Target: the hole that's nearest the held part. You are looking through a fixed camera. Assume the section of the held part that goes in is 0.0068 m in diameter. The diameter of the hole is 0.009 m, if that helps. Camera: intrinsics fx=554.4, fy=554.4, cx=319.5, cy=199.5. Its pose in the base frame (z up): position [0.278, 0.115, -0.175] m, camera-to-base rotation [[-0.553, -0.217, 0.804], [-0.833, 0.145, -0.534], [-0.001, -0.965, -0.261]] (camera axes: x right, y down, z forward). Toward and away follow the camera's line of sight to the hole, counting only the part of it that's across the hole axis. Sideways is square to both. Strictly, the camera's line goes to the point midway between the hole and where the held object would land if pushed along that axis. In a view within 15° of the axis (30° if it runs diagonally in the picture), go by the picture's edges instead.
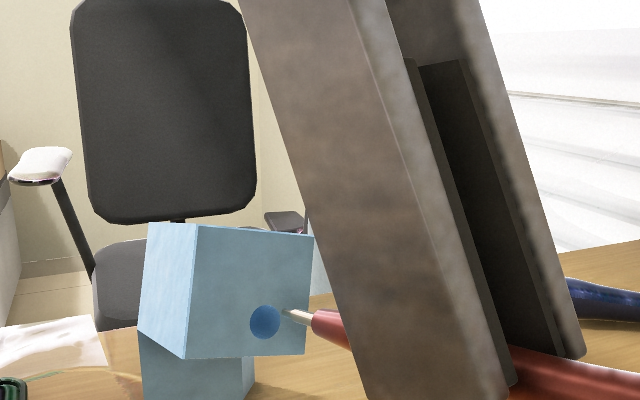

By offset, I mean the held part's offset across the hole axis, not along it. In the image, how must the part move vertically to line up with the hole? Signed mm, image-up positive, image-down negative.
-3.9 mm
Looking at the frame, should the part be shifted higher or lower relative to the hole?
Lower
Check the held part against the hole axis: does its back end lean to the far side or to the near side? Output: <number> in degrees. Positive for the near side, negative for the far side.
-1
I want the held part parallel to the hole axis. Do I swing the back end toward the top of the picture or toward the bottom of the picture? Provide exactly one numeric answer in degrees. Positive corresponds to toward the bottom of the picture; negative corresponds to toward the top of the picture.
1
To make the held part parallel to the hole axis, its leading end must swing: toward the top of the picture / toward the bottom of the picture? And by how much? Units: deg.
Up, 1°
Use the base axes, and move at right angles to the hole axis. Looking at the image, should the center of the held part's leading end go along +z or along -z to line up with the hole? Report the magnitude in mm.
-z, 2.0 mm
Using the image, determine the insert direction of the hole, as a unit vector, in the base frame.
[0.97, 0.00, -0.24]
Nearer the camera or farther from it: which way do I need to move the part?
Nearer the camera.
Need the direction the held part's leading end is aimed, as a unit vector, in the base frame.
[0.97, 0.03, -0.25]
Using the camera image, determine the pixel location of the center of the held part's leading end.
(281, 311)
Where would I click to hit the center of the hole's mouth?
(265, 322)
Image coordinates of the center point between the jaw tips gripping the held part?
(470, 374)
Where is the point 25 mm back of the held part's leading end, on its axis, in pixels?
(336, 326)
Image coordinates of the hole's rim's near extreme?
(250, 317)
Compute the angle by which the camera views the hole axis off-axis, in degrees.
29°
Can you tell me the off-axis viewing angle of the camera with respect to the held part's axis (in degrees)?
31°
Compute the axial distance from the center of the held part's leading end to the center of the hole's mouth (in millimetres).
1.7 mm
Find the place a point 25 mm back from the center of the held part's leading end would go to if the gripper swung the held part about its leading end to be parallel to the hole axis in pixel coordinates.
(334, 327)
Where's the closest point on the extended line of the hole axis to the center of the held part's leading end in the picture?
(268, 323)
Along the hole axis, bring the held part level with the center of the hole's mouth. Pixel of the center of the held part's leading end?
(278, 310)
